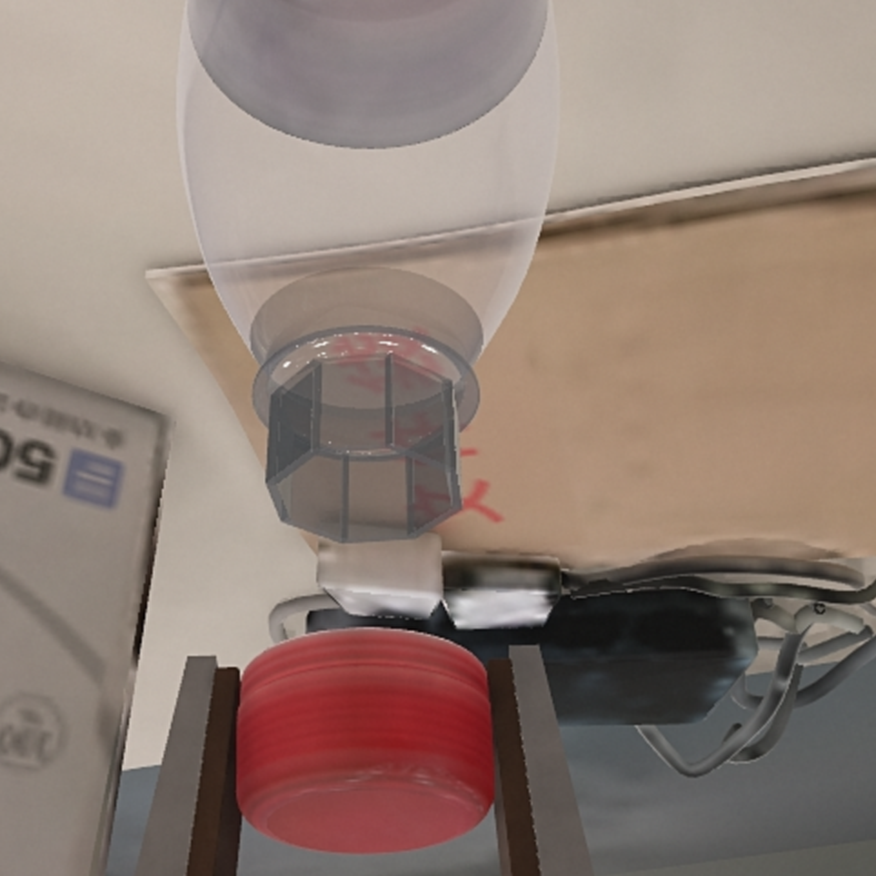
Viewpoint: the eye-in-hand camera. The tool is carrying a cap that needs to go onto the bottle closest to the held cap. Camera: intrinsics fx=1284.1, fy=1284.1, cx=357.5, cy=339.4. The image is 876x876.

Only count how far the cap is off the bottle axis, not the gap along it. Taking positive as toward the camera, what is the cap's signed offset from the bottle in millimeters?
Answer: -10.5 mm
